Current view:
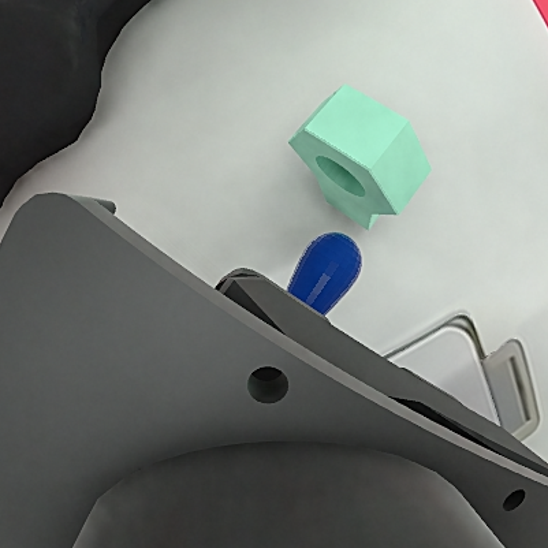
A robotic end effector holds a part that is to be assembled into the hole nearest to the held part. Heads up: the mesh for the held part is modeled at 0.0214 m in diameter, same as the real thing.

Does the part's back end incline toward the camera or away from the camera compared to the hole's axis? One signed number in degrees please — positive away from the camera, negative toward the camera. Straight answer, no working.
-1
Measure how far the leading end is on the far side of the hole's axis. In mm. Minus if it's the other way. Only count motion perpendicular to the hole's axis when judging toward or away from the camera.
1.1
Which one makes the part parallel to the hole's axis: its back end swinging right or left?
Left
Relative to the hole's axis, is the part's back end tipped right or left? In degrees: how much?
5° right
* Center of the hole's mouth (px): x=340, y=176
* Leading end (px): x=348, y=236
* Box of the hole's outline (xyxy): [315, 155, 365, 196]
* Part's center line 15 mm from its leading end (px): x=325, y=272
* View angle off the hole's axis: 74°
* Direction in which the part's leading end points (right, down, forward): [0.54, -0.83, 0.14]
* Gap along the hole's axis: 15.5 mm
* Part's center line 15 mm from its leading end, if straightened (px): x=322, y=270
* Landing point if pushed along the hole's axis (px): x=373, y=203
